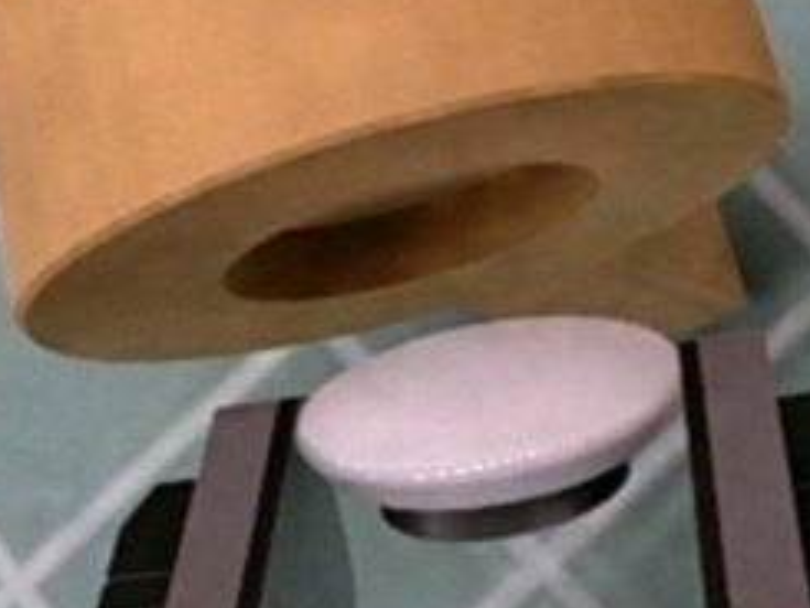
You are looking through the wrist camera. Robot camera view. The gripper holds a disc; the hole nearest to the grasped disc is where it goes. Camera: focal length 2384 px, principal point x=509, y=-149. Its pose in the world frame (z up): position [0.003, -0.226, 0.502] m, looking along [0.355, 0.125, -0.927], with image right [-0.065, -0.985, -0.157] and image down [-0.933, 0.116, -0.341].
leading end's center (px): x=481, y=350
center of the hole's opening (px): x=413, y=235
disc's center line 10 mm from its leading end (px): x=504, y=476
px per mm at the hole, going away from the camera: 3.0
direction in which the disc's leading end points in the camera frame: [-0.17, -0.98, -0.13]
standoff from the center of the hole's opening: 12.5 mm
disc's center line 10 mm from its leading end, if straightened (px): x=517, y=482
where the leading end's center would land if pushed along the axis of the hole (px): x=439, y=193

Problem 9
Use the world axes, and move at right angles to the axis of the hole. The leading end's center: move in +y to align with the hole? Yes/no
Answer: yes

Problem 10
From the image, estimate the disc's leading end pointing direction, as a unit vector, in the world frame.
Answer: [0.88, 0.04, 0.48]

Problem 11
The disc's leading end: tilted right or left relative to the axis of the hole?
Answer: right

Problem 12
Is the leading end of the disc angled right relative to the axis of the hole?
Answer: yes

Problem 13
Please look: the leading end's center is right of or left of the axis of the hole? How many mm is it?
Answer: right, 2.8 mm

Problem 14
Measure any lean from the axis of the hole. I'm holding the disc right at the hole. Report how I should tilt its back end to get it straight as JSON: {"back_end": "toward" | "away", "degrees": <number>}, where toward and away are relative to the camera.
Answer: {"back_end": "toward", "degrees": 29.8}

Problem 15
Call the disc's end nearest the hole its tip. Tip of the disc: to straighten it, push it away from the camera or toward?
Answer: Away

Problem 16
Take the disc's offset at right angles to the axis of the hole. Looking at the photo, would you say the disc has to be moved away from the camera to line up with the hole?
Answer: Yes

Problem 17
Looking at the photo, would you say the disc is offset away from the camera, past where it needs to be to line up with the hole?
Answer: No

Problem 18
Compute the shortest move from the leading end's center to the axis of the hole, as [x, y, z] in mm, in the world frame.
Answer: [-0.9, 4.1, -10.3]
